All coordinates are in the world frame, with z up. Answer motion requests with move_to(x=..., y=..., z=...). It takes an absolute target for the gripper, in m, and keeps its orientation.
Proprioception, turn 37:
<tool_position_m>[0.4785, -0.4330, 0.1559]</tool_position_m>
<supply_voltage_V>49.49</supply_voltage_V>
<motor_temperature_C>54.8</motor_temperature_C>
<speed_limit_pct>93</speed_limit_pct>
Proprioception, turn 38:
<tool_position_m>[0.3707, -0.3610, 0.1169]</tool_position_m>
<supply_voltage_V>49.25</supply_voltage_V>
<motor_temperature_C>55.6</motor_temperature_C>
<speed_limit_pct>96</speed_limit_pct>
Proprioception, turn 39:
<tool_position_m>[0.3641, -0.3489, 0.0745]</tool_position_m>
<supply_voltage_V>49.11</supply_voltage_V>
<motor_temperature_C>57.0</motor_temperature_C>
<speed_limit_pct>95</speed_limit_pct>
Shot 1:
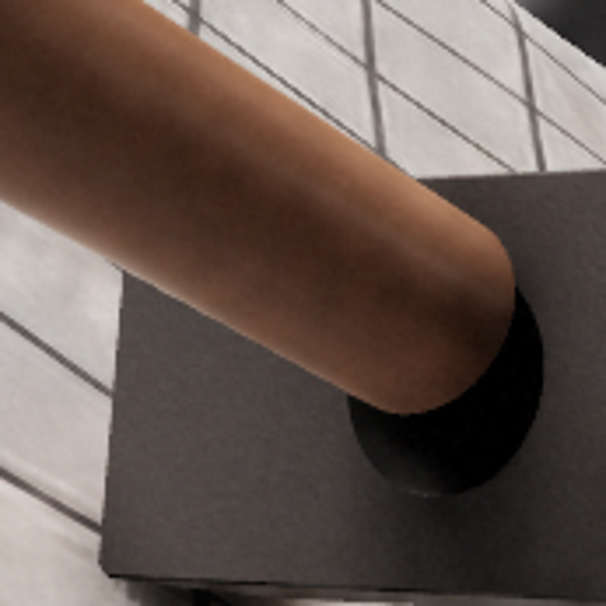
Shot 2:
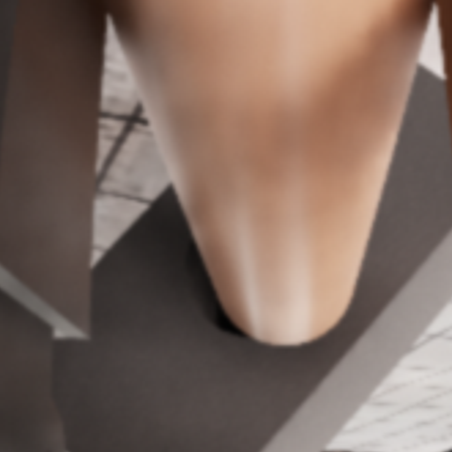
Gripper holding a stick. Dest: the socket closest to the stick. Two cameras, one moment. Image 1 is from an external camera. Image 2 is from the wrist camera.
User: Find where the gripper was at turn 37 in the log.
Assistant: [0.4785, -0.4330, 0.1559]

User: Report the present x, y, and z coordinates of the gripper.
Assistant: [0.3641, -0.3489, 0.0745]
